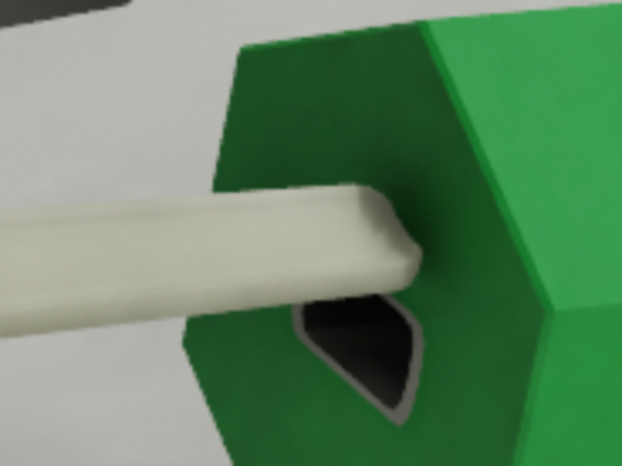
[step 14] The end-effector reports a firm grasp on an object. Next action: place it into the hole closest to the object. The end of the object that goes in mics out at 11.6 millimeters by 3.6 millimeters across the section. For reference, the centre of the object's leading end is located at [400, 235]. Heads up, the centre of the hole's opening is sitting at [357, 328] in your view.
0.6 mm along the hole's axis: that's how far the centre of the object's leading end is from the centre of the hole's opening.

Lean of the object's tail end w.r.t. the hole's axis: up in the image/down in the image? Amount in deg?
0°

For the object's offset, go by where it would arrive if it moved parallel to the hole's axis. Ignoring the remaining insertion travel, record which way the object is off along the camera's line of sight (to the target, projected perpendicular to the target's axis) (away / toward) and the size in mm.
Toward, 9.0 mm

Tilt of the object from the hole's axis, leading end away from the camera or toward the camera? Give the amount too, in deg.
toward, 1°

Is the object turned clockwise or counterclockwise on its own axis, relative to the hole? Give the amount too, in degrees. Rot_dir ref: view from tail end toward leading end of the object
clockwise, 16°

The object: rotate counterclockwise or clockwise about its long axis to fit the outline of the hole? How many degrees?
counterclockwise, 16°

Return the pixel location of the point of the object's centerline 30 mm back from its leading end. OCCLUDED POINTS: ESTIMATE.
[80, 266]

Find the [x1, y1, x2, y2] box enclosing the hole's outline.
[303, 249, 412, 408]

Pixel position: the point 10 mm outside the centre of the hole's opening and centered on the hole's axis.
[254, 339]

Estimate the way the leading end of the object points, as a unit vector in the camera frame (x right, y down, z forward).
[0.83, -0.08, 0.55]

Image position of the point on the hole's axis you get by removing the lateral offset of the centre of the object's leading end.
[350, 329]

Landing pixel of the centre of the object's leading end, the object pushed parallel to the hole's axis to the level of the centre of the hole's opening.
[407, 234]
